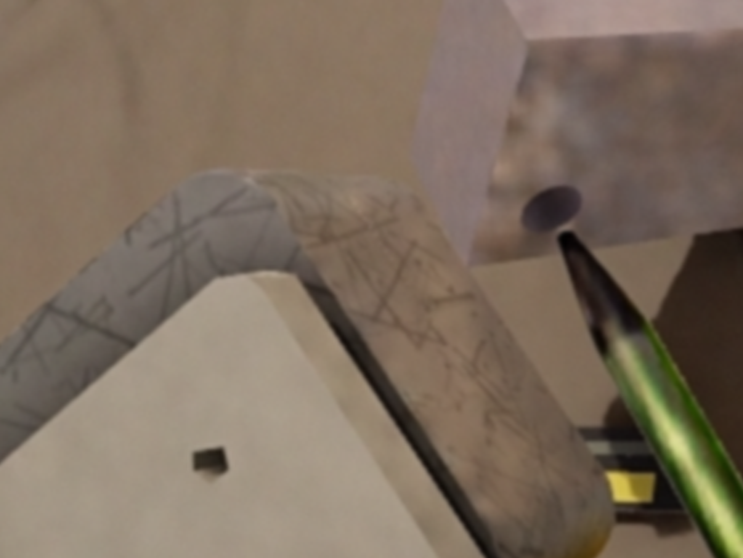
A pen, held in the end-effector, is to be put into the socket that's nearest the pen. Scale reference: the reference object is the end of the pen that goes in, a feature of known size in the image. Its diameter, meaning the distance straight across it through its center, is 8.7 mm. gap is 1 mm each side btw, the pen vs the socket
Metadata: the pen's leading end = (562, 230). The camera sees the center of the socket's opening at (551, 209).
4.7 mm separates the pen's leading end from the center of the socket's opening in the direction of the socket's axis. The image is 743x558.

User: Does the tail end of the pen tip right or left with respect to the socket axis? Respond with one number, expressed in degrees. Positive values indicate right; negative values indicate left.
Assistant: 1

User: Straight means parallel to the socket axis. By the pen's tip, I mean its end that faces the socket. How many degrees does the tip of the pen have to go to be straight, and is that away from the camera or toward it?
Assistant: 12°, away from the camera

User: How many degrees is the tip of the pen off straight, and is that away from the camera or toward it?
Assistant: 12°, toward the camera

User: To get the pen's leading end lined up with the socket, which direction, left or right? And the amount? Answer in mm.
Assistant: Right, 0.2 mm

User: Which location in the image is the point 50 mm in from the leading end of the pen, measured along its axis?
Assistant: (712, 491)

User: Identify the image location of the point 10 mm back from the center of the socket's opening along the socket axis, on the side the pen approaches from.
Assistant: (575, 252)

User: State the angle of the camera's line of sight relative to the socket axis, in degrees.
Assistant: 53°

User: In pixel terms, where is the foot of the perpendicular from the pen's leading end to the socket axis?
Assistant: (562, 229)

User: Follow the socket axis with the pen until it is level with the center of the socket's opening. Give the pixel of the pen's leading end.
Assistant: (551, 210)

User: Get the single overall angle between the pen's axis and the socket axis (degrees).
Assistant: 12°
